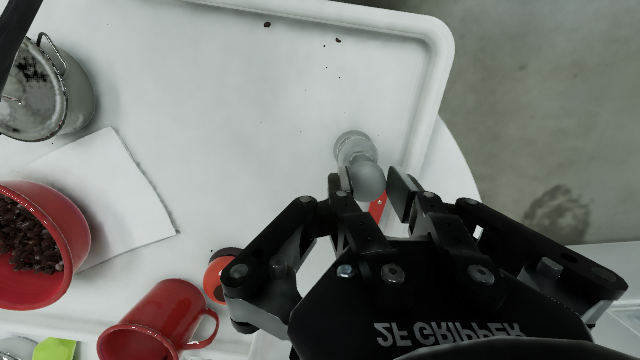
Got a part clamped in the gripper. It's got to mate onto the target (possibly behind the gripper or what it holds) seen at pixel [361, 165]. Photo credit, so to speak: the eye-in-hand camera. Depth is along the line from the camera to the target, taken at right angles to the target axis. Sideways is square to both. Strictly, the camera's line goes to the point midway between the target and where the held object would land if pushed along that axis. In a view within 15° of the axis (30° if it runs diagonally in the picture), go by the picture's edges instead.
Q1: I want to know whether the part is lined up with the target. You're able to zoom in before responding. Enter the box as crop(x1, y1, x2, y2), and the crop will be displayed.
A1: crop(320, 130, 420, 230)
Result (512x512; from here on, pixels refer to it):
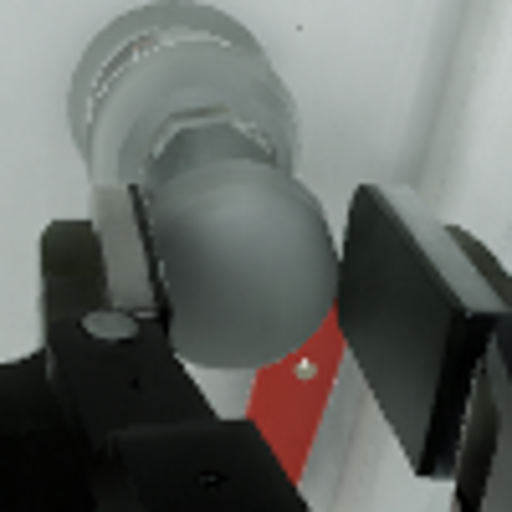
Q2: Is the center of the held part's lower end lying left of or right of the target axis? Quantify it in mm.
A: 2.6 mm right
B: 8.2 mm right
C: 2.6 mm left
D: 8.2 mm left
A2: C
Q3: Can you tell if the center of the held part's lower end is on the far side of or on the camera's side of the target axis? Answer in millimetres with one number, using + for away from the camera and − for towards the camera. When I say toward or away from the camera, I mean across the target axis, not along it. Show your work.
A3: Leading end at [227, 260], target at [210, 183]
Gap along the axis ≈ 30.7 mm
Pushed straight on, it lands at [201, 202]
Its miss has a component of 13.9 px away from the camera
Scale that way ≈ 5.81 px/mm
Offset = 13.9 / 5.81 = 2.4 mm
=> 2.4
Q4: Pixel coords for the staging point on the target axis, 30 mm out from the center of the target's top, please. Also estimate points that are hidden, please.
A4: [236, 236]
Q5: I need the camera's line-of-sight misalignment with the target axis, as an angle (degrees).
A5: 16
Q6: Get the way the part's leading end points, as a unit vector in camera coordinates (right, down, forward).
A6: [-0.02, -0.39, 0.92]
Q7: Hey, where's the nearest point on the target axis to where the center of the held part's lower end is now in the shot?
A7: [237, 237]
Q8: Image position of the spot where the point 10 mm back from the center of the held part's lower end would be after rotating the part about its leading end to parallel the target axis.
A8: [237, 283]
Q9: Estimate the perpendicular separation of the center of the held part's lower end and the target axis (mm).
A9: 3.6
